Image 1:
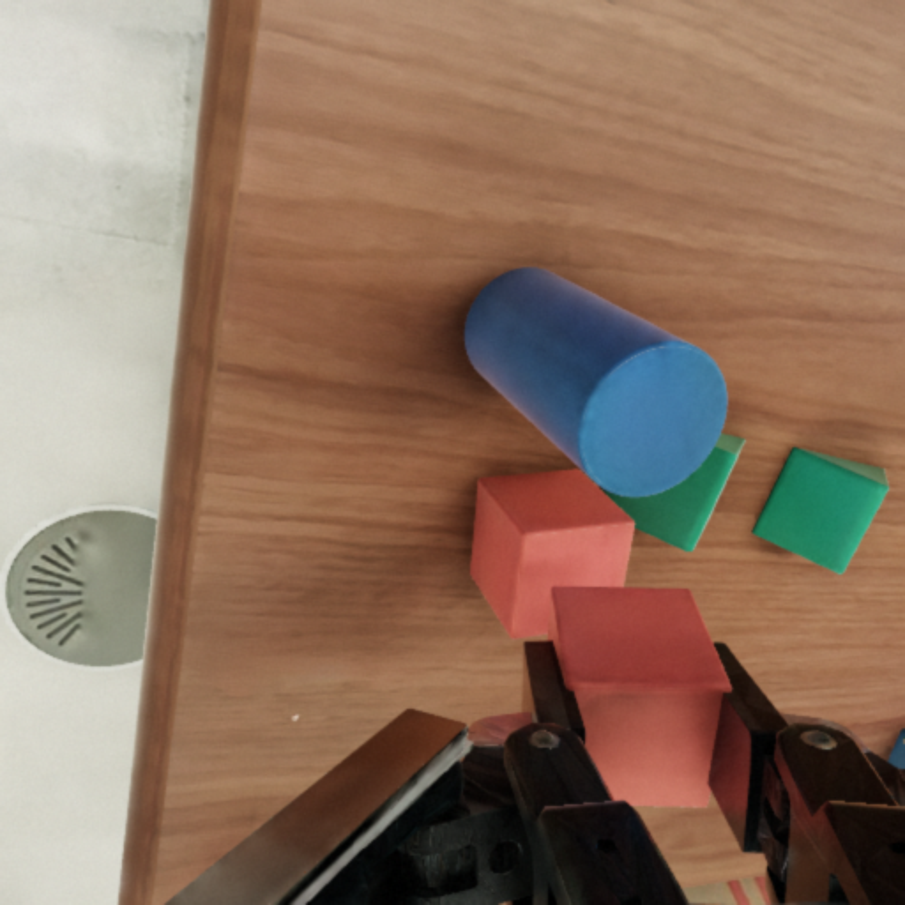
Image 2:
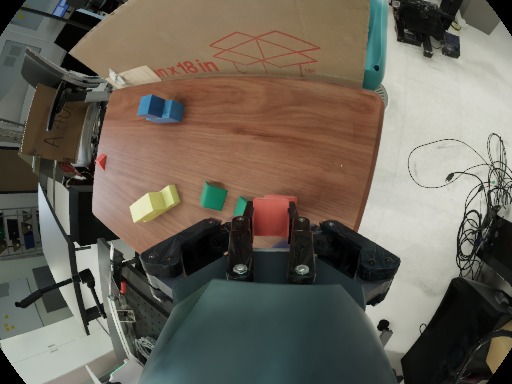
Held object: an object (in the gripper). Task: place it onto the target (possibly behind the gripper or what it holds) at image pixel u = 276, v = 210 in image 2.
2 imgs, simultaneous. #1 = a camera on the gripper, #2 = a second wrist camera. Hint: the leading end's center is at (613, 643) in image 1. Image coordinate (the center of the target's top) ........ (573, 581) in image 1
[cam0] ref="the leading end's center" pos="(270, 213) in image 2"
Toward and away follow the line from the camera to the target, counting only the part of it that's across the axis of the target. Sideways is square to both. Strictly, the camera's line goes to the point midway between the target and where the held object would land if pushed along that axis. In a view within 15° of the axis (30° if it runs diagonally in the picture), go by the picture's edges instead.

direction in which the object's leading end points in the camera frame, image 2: [0.06, -0.03, 1.00]
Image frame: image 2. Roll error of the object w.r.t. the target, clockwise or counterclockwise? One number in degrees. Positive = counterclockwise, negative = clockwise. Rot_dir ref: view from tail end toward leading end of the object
3
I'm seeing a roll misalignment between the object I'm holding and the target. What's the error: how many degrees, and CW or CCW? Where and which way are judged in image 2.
3° CCW
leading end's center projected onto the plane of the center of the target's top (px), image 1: (566, 583)
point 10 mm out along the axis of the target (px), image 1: (593, 605)
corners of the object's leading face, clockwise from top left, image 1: (550, 584), (691, 586), (672, 698), (542, 695)
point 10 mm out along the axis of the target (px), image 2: (273, 212)
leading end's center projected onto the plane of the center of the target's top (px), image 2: (277, 210)
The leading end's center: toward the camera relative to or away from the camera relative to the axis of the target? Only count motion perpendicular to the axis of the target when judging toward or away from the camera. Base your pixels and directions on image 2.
toward
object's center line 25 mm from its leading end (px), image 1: (635, 730)
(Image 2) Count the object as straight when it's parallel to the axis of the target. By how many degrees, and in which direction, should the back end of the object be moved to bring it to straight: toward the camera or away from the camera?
18°, away from the camera
